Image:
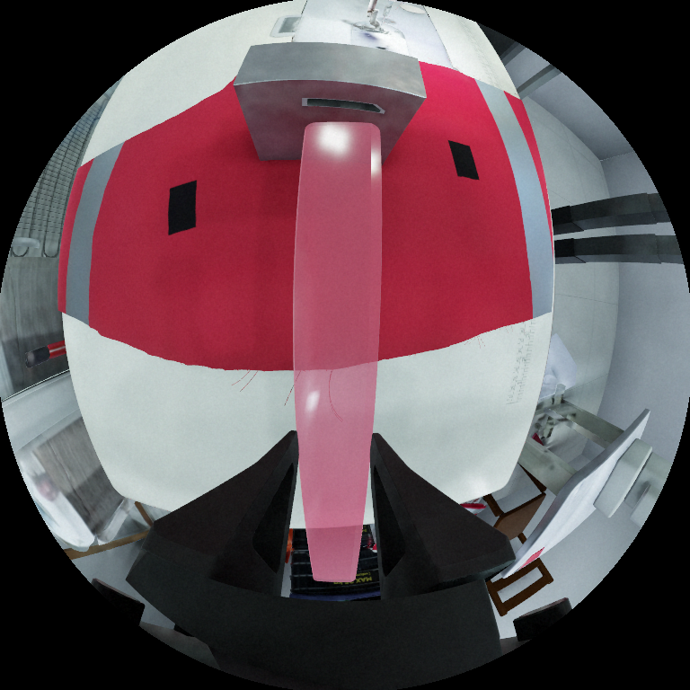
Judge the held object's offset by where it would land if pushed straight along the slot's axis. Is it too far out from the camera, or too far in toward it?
Too far in toward the camera, 3 mm.
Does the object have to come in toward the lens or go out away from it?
out
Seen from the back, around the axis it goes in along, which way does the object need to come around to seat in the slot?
Clockwise
